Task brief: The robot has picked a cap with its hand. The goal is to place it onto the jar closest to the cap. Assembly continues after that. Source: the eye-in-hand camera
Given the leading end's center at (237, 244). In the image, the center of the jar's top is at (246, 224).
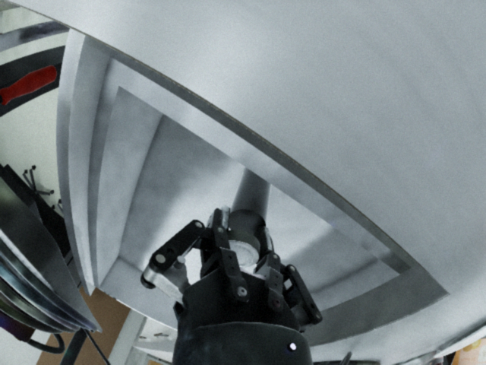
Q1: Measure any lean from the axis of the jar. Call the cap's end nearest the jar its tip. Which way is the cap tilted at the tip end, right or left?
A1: Left
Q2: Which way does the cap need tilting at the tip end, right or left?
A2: Right
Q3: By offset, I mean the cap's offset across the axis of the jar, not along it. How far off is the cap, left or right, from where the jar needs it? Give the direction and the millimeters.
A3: 3 mm left
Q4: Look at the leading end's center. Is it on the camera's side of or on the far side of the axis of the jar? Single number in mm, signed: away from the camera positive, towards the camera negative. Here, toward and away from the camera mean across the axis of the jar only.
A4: -4
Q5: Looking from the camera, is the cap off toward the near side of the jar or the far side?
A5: Near side
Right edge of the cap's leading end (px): (259, 248)
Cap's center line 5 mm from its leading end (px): (236, 248)
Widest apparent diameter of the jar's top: 40 px
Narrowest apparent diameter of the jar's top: 27 px
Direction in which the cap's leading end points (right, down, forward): [0.12, -0.58, 0.80]
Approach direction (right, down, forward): [0.18, -0.57, 0.80]
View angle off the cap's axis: 53°
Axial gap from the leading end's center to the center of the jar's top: 30 mm
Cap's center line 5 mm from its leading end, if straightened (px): (236, 248)
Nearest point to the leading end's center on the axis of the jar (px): (240, 247)
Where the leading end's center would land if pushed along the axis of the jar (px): (243, 221)
